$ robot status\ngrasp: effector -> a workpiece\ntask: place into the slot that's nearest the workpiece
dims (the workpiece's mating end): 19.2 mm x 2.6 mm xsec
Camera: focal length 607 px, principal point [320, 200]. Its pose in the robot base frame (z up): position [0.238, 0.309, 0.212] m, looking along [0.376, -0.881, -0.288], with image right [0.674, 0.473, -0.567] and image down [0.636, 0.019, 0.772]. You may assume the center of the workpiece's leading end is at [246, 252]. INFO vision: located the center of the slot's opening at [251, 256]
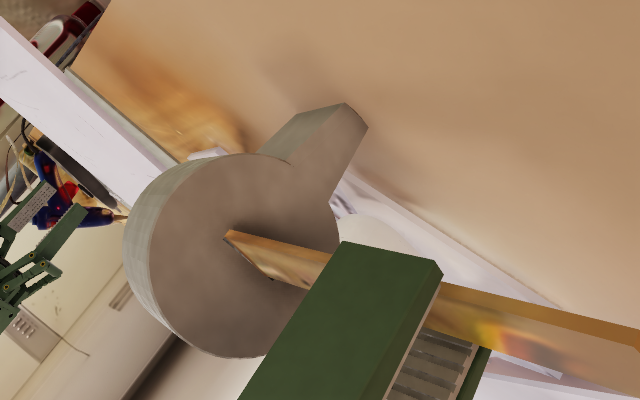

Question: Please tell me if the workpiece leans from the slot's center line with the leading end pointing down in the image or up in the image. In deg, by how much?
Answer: up, 0.8 degrees
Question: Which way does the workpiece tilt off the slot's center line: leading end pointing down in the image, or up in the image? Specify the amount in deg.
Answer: up, 0.8 degrees
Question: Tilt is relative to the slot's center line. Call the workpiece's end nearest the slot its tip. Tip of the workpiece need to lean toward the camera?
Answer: No
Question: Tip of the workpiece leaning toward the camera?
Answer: Yes
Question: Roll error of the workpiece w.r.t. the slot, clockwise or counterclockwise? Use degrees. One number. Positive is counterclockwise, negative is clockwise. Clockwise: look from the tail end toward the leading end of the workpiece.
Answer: -0.7
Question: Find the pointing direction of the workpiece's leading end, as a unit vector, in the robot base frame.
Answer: [-0.30, -0.95, 0.12]
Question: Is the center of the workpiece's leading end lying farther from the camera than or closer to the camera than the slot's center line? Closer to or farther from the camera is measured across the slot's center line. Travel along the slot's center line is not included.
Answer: closer
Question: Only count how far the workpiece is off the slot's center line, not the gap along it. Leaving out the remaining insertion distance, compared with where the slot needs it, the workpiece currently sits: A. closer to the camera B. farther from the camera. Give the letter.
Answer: A
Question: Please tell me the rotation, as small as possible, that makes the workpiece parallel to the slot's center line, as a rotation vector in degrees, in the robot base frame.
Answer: [7, 0, 18]
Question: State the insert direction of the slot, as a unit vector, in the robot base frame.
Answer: [0.00, -1.00, 0.00]
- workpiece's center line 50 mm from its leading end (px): [388, 293]
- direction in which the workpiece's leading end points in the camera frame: [-0.72, -0.12, 0.69]
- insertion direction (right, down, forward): [-0.47, -0.02, 0.88]
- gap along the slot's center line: 4.5 mm
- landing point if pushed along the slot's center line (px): [240, 251]
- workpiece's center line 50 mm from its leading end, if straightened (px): [334, 275]
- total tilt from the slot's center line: 19.0 degrees
